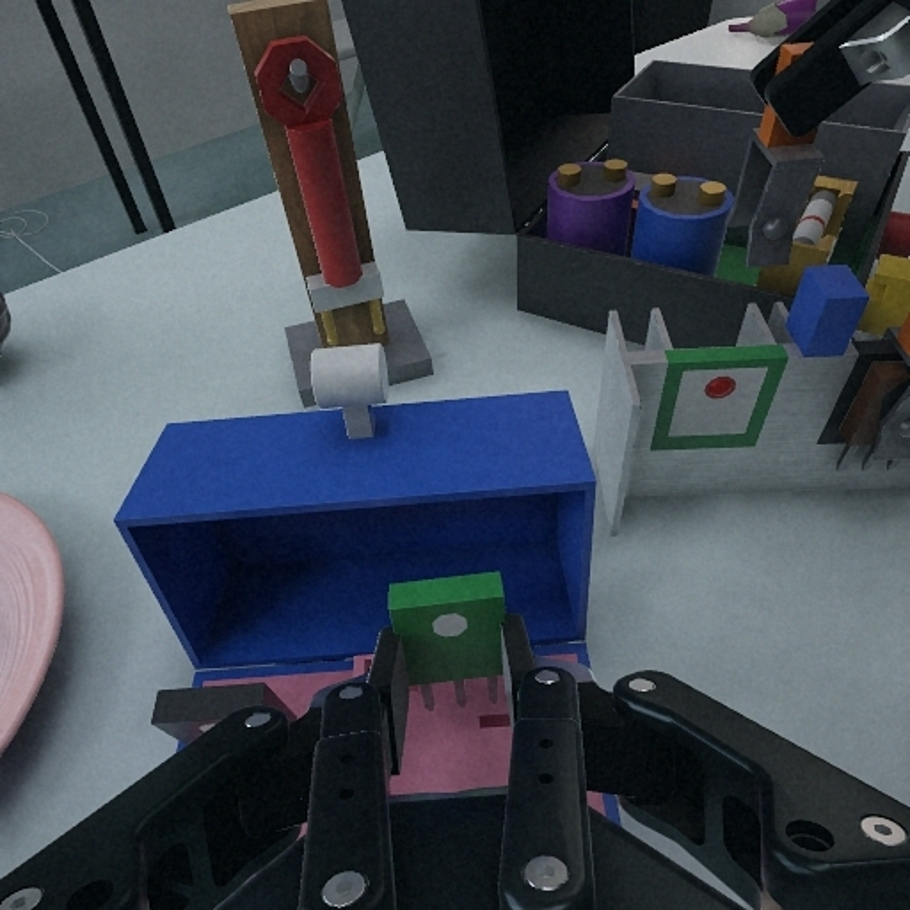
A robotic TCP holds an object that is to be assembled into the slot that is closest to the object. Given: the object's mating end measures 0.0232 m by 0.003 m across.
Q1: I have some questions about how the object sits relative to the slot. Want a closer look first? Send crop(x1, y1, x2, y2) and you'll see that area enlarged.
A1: crop(320, 510, 660, 850)
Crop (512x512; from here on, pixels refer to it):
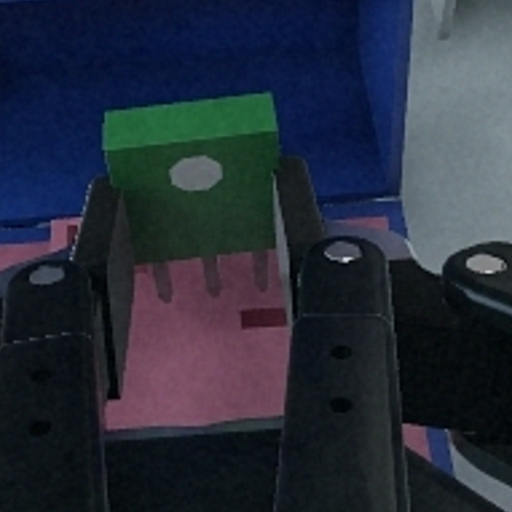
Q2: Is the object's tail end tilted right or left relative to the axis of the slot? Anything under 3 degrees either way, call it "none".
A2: none
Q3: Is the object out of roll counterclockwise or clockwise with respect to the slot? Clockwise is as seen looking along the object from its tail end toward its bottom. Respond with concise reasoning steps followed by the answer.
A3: Across its bottom, its midline runs from (163, 302) to (267, 289)
Matched to the slot, that would run from (163, 299) to (267, 291)
So it's rolled about 3° counterclockwise
Final answer: Counterclockwise
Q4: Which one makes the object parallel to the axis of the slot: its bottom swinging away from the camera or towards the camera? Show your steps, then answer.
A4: If it were straight, the object would be seen about 22° from end-on
It's seen about 32° from end-on
Its tail end leans 32 - 22 = 10° away from the camera, so its bottom points towards the camera
Final answer: Away
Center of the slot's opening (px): (299, 315)
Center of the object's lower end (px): (215, 295)
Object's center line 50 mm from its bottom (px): (191, 135)
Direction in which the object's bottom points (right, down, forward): [0.09, 0.80, 0.60]
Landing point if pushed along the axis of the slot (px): (217, 310)
